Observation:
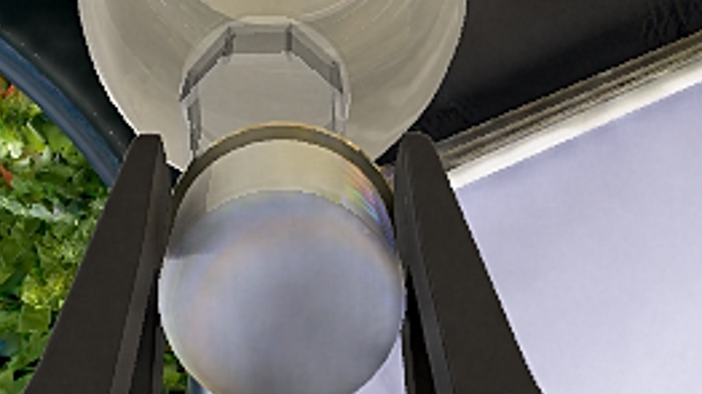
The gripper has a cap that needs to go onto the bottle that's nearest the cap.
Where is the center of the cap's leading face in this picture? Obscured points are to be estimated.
(282, 236)

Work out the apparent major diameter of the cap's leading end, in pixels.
238

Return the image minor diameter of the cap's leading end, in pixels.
224

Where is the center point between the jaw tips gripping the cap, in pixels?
(281, 152)

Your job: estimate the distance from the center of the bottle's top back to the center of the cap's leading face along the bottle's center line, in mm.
9.0

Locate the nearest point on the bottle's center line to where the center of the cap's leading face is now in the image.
(261, 159)

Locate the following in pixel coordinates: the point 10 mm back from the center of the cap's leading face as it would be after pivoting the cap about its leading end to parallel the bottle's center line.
(282, 276)

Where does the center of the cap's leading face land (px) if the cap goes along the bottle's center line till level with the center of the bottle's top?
(282, 205)

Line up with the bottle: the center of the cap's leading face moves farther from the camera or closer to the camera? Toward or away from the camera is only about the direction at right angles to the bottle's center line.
Closer

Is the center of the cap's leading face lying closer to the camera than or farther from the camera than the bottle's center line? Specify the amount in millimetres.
11.2 mm farther
